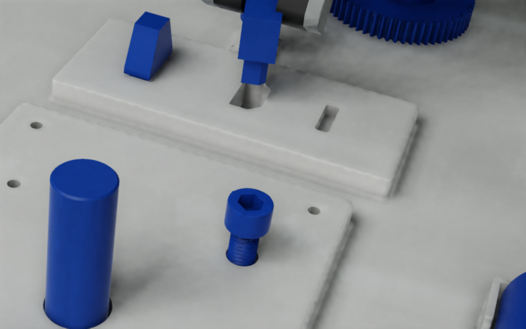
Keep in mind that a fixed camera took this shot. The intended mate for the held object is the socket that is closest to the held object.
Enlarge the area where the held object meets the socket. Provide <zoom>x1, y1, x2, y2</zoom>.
<zoom>160, 0, 320, 160</zoom>
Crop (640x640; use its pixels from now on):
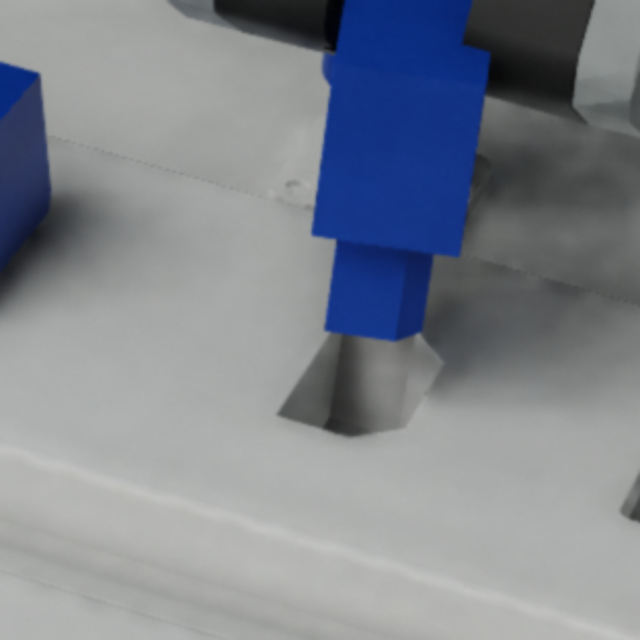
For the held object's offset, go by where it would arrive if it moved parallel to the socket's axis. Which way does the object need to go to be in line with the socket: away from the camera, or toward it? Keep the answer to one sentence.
It needs to go toward the camera.
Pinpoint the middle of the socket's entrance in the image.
(364, 375)
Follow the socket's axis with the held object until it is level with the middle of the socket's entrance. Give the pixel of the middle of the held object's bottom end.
(366, 365)
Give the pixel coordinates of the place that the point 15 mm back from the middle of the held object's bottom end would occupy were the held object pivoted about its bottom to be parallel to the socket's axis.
(405, 129)
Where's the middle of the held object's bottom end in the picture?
(379, 285)
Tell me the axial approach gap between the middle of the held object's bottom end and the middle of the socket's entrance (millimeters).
8.0
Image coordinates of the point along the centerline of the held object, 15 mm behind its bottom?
(402, 130)
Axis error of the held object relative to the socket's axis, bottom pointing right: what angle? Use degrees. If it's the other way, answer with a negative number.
1
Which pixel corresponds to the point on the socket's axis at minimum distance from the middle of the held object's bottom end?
(377, 294)
